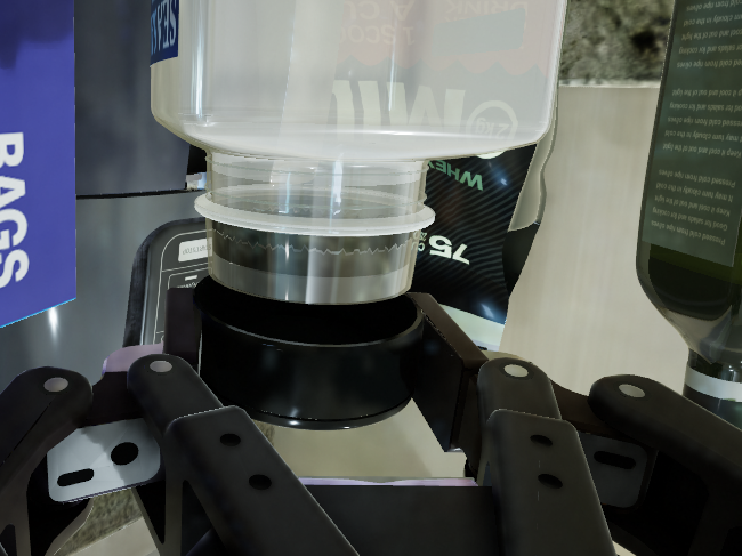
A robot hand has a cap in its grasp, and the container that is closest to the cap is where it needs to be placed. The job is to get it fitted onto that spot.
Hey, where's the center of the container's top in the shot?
(307, 273)
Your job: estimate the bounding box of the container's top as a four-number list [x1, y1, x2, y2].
[208, 249, 411, 304]
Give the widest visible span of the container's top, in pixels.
204 px
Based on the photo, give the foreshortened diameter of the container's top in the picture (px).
53 px
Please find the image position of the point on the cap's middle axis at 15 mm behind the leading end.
(300, 355)
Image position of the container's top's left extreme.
(208, 266)
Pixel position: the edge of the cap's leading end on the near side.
(302, 346)
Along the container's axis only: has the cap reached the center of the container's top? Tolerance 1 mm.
No
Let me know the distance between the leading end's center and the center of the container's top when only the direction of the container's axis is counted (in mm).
5.1 mm
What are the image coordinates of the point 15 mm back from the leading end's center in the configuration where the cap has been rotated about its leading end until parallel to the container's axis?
(301, 356)
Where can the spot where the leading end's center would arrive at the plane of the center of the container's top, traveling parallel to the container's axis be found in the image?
(306, 277)
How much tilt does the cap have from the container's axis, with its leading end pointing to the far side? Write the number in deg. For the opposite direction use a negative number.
-3
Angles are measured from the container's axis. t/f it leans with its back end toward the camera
false
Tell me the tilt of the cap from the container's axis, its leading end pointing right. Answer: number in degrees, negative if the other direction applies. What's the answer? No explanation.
+1
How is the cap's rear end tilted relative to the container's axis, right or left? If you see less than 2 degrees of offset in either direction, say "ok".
ok
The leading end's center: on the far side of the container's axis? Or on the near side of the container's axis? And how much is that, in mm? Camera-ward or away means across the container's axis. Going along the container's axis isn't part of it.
Near side, 3.9 mm
